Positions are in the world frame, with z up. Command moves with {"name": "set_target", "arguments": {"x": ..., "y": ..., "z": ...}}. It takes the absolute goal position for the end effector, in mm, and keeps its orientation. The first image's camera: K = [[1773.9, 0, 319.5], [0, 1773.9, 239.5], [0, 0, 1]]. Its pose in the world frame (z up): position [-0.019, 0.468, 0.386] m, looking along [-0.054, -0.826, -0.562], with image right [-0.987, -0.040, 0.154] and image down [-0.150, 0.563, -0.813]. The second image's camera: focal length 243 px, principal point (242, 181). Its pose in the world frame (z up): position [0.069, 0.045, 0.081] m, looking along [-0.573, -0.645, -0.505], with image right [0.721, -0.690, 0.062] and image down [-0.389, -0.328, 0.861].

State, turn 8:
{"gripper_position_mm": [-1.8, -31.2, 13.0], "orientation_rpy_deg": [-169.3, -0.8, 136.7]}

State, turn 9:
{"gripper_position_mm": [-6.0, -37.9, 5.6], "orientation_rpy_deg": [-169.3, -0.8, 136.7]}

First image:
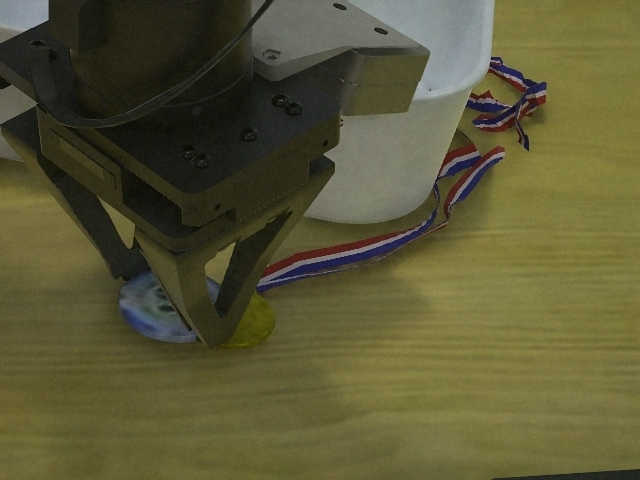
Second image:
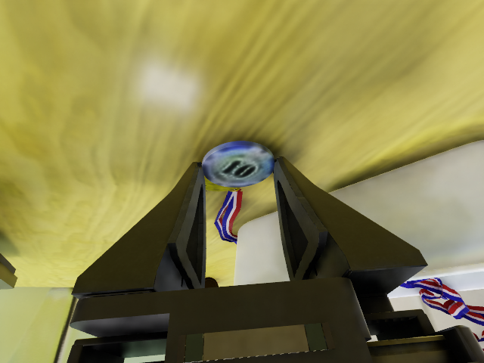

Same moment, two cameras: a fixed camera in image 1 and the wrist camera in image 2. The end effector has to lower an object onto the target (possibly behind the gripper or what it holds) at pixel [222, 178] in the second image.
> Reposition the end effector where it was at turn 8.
{"name": "set_target", "arguments": {"x": -1.8, "y": -31.2, "z": 13.0}}
